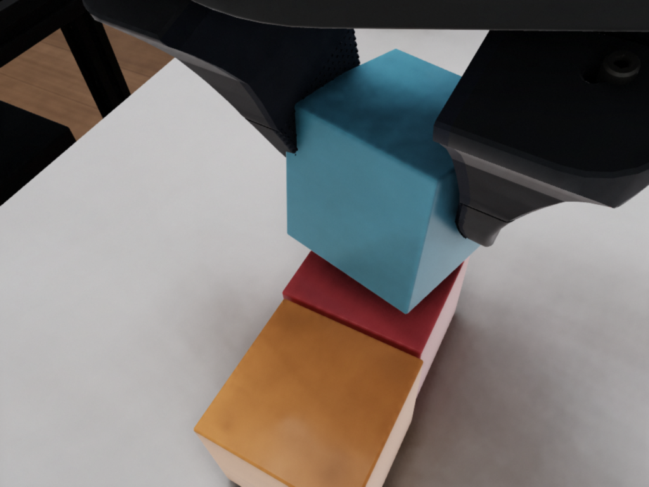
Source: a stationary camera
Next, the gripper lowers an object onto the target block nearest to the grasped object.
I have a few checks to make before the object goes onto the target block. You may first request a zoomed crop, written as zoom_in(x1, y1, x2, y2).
zoom_in(140, 20, 500, 380)
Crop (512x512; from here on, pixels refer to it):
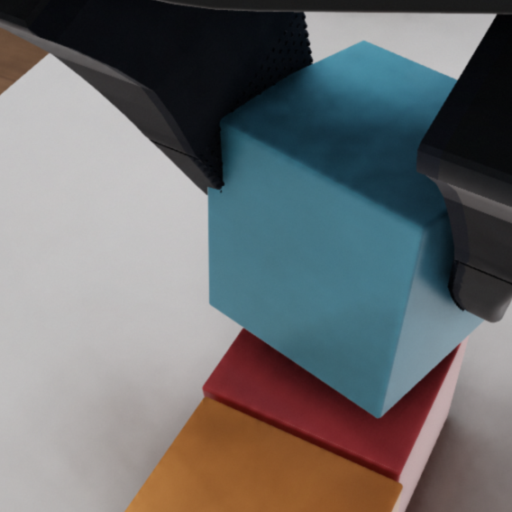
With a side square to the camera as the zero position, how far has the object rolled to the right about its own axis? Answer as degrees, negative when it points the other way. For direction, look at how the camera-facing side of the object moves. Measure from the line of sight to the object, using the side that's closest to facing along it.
-31
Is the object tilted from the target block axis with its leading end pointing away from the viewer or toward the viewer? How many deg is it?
9° toward
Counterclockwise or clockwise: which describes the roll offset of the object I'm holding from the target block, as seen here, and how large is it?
Clockwise, 14°.
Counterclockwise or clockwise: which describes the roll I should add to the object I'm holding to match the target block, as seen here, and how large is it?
Counterclockwise, 14°.
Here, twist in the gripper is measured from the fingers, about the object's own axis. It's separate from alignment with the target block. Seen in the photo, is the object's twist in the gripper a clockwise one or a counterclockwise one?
It's a clockwise twist.
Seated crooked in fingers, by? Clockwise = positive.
+10°
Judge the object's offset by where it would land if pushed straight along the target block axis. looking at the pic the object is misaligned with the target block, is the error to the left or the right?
to the right
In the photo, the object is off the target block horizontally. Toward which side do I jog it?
The left side
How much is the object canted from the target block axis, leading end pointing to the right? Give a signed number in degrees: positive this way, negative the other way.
-5
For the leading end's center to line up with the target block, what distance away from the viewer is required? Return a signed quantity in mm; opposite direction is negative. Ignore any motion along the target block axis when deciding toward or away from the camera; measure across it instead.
-5.9
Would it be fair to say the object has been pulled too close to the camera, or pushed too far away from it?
pushed
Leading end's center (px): (356, 305)
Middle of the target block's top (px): (342, 347)
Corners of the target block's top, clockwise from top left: (296, 245), (477, 309), (400, 476), (199, 387)
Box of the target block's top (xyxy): [199, 245, 477, 476]
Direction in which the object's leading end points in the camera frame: [-0.04, 0.72, 0.69]
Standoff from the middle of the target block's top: 5.8 mm
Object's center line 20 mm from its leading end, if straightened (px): (361, 231)
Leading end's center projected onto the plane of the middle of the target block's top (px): (355, 323)
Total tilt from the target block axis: 10°
